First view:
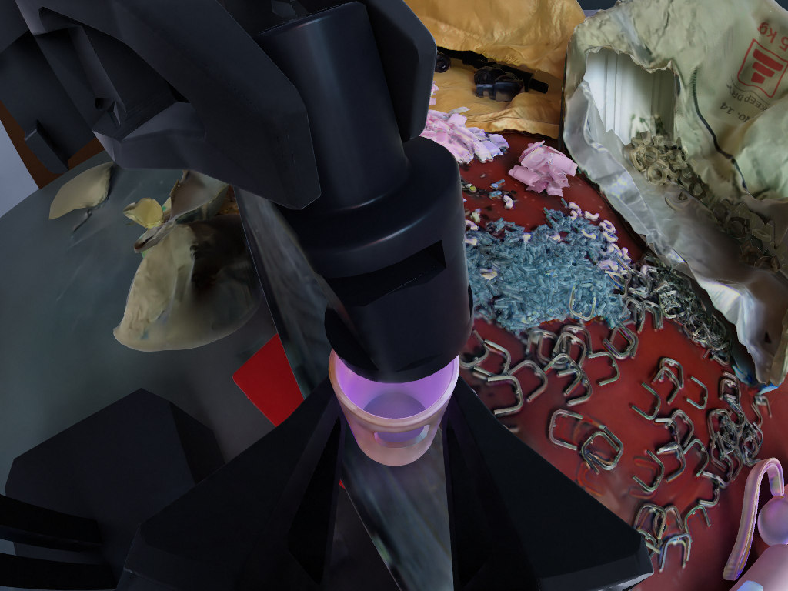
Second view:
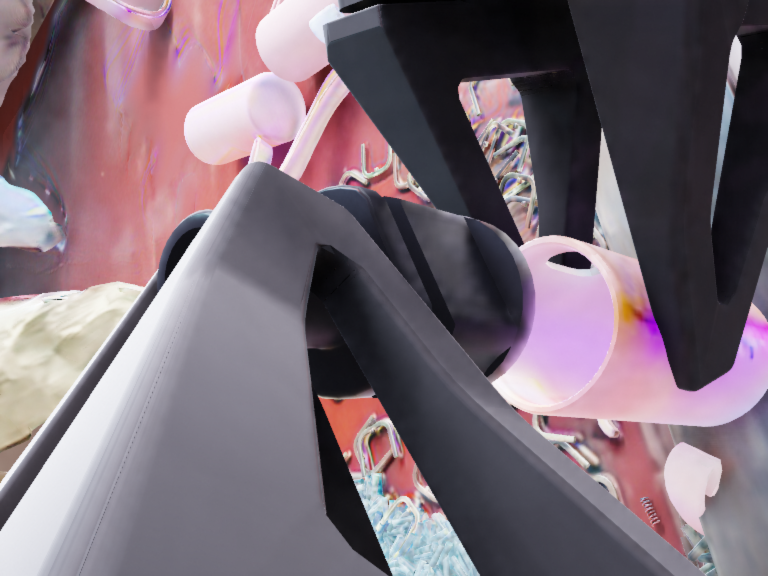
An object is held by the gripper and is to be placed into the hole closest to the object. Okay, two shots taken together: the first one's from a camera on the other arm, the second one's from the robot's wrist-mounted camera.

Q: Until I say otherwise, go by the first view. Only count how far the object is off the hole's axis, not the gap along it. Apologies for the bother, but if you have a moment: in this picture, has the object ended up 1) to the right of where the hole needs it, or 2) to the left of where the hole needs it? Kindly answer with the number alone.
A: 1
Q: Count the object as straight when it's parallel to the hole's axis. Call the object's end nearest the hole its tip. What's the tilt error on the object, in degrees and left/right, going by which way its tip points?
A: 12° right
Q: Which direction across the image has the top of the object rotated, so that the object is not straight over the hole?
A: Left
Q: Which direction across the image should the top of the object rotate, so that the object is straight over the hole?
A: Right
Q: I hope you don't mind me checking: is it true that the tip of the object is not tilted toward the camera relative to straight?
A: No
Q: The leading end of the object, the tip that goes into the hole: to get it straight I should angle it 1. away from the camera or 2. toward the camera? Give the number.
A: 1
